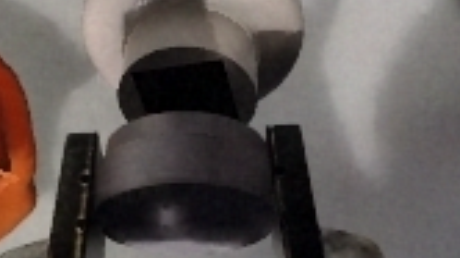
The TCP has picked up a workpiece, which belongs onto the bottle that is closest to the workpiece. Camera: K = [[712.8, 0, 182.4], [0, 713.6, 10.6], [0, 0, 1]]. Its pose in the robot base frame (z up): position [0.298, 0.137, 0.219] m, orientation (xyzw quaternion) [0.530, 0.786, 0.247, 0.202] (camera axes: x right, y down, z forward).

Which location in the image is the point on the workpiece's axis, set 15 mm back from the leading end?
(185, 216)

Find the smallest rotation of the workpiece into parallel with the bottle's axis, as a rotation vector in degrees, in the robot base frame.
[8, -13, 0]

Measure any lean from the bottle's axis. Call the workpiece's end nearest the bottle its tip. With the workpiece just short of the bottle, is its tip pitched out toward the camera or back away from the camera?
Out toward the camera

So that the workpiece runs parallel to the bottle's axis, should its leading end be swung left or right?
Right

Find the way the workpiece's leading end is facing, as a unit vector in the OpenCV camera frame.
[0.01, -0.78, 0.62]

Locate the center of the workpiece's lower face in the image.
(186, 152)

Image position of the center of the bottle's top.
(186, 100)

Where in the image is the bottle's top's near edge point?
(190, 45)

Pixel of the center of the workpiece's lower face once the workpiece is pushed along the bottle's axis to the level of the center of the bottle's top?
(187, 127)

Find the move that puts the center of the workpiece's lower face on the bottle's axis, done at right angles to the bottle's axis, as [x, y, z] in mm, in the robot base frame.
[-8.0, -3.3, 0.0]

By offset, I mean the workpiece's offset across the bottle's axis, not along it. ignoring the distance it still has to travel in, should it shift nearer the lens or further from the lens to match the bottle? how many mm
nearer the lens, 8.7 mm

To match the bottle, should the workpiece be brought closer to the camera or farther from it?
Closer

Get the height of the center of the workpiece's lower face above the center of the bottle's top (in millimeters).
7.9 mm

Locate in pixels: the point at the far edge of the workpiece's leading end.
(182, 187)

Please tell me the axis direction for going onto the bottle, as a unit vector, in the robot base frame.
[0.00, 0.00, -1.00]

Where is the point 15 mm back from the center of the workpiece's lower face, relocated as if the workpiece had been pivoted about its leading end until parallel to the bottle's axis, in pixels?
(182, 207)
